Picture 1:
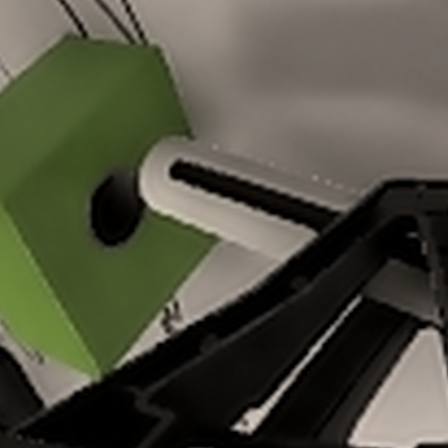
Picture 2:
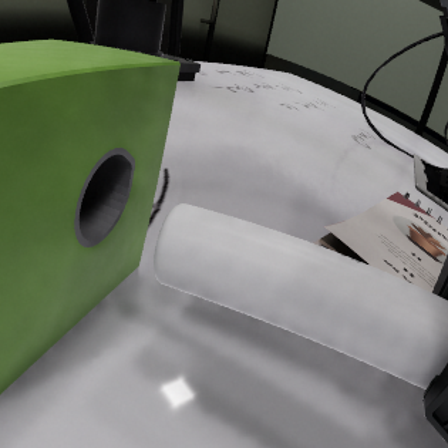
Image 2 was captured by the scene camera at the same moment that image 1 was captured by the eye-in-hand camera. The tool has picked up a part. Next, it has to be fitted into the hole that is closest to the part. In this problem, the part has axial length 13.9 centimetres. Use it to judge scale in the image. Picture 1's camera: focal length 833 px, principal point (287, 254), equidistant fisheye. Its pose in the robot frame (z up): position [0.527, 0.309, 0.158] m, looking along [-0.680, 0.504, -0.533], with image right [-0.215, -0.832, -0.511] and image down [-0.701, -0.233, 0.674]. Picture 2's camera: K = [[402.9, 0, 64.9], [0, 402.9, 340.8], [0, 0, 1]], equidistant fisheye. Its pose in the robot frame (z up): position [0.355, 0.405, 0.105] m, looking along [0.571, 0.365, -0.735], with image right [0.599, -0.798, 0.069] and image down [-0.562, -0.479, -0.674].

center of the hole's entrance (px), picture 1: (117, 208)
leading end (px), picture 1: (166, 172)
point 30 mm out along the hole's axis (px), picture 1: (220, 237)
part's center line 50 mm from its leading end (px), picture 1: (344, 236)
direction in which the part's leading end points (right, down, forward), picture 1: [-0.74, -0.29, 0.60]
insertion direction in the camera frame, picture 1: [-0.83, -0.23, 0.50]
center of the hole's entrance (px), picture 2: (107, 197)
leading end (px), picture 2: (167, 242)
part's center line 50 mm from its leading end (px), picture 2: (403, 329)
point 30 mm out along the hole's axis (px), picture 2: (256, 265)
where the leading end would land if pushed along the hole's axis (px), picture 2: (119, 220)
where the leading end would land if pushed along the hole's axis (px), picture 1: (128, 164)
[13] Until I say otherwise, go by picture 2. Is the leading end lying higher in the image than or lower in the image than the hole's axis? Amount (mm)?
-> lower, 3.4 mm
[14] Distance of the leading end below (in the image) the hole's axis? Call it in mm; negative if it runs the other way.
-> 3.4
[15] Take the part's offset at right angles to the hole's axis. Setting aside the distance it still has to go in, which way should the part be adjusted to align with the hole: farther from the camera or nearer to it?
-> Nearer
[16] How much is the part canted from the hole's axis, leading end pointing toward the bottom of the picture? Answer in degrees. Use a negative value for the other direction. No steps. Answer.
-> 8
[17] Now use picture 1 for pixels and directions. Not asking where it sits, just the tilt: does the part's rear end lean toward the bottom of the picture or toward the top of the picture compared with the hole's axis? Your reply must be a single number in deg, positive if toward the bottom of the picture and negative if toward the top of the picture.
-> 4
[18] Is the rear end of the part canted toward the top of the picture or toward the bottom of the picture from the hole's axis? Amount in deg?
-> down, 4°
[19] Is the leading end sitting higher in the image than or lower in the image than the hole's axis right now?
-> higher
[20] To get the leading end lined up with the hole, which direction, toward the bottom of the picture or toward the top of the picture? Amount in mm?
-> down, 10.3 mm
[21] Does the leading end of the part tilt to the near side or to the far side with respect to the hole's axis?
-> far side
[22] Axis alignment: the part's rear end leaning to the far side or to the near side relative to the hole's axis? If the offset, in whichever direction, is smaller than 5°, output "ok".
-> near side
